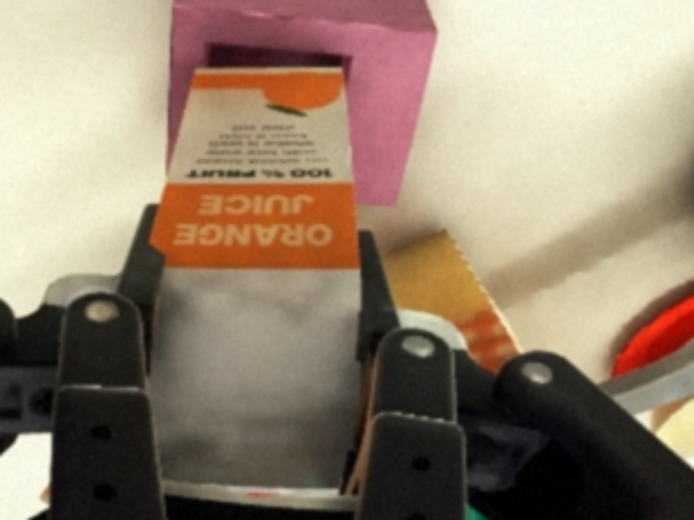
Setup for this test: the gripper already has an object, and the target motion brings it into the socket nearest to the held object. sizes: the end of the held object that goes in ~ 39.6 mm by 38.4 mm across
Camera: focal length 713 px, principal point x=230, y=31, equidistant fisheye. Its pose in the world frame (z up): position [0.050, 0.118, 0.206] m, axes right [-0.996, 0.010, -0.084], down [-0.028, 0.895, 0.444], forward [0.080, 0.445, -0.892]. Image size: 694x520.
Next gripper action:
Roll the object 7° clockwise, as seen from its rear end. Then slide it straight in.
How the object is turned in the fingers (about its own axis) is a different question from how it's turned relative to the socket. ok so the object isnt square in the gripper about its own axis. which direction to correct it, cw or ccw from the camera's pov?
cw
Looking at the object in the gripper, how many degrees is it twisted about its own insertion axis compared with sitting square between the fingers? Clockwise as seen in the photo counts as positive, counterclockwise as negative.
-9°
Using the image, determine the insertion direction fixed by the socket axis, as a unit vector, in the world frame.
[0.00, 0.00, -1.00]
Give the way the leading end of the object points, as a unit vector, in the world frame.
[0.00, 0.00, -1.00]
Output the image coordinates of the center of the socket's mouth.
x=270, y=112
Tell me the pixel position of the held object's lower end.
x=269, y=130
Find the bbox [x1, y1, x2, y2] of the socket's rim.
[196, 40, 352, 177]
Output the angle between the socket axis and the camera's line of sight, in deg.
33
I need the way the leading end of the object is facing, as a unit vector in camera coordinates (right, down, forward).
[0.09, -0.45, 0.89]
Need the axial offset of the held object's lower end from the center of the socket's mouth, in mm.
9.2
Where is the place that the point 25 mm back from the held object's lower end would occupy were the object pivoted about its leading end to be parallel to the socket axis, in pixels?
x=265, y=188
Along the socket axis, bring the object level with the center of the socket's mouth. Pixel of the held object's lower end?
x=270, y=112
